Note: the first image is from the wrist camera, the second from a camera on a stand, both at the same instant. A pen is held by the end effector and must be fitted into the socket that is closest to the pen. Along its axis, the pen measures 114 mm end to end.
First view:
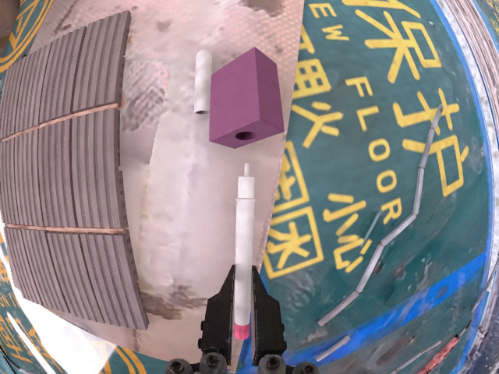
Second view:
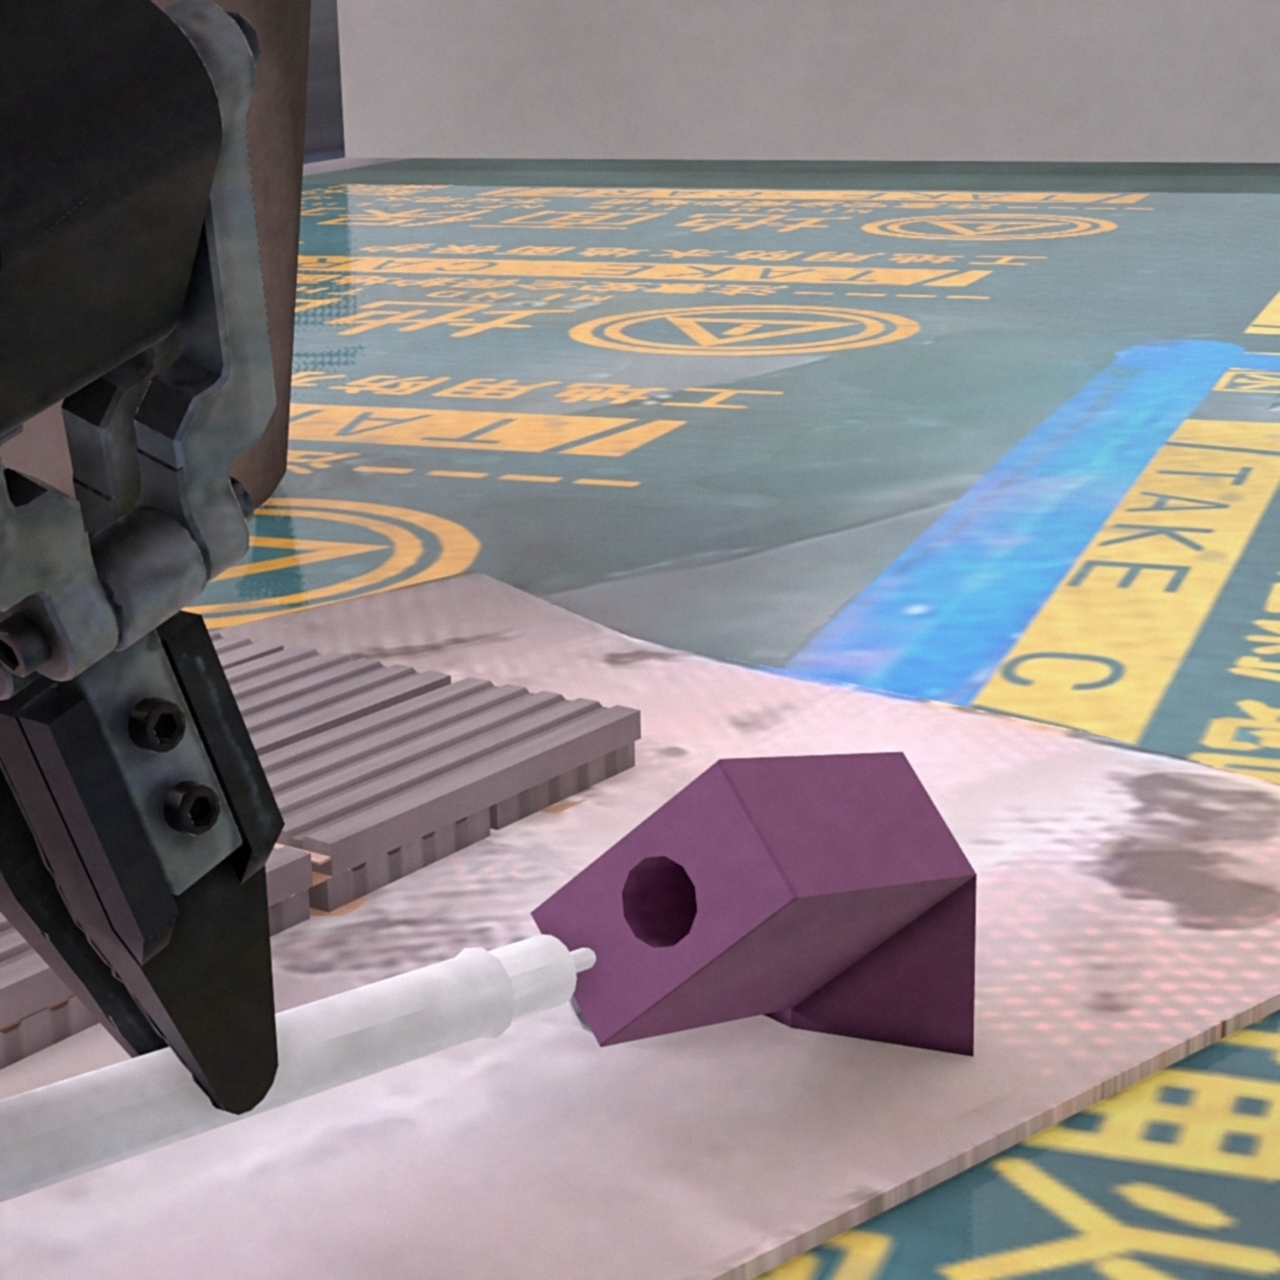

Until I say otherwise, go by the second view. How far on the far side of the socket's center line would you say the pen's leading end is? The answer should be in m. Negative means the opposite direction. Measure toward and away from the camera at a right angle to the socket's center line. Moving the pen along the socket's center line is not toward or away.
+0.0018
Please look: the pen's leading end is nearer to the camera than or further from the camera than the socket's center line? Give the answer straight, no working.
Further
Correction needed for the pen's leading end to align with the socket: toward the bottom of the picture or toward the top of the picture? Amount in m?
Up, 0.0060 m
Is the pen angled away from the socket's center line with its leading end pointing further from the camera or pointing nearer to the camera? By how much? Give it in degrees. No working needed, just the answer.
Nearer, 6°
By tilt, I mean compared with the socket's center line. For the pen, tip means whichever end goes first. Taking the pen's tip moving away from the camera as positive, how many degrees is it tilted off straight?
-6°
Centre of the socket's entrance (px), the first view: (245, 136)
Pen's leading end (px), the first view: (247, 162)
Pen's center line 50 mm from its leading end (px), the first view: (244, 247)
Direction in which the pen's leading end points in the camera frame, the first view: [0.03, -1.00, 0.02]
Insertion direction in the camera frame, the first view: [-0.04, -0.98, 0.17]
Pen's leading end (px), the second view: (592, 956)
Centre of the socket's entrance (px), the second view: (659, 901)
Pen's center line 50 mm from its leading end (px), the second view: (308, 1049)
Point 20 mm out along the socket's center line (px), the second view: (571, 912)
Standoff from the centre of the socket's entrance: 0.0143 m
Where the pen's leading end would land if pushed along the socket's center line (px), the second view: (654, 946)
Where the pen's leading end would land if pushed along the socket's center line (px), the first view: (246, 140)
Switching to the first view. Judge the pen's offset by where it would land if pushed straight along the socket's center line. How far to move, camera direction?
6.2 mm toward the camera.
